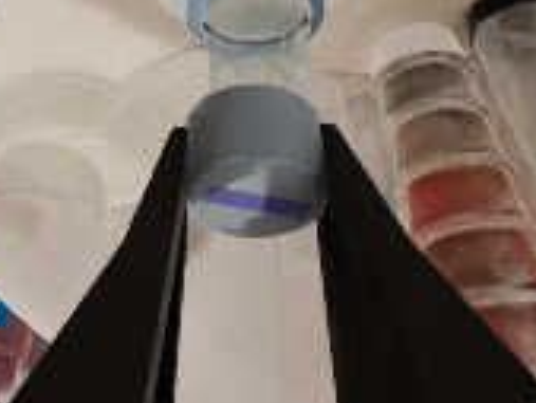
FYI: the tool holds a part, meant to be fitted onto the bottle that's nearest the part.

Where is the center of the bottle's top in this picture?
[259, 81]
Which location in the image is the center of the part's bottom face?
[252, 129]
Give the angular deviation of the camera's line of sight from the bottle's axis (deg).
55
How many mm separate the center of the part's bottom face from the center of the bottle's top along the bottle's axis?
8.4 mm
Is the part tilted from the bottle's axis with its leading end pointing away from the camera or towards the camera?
Away
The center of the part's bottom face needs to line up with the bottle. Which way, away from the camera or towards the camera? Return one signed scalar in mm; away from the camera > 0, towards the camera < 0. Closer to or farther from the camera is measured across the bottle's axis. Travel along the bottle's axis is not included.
-5.6
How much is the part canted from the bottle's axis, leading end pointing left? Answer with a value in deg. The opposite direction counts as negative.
0
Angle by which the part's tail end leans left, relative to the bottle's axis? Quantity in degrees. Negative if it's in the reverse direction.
0
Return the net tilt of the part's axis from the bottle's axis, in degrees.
8
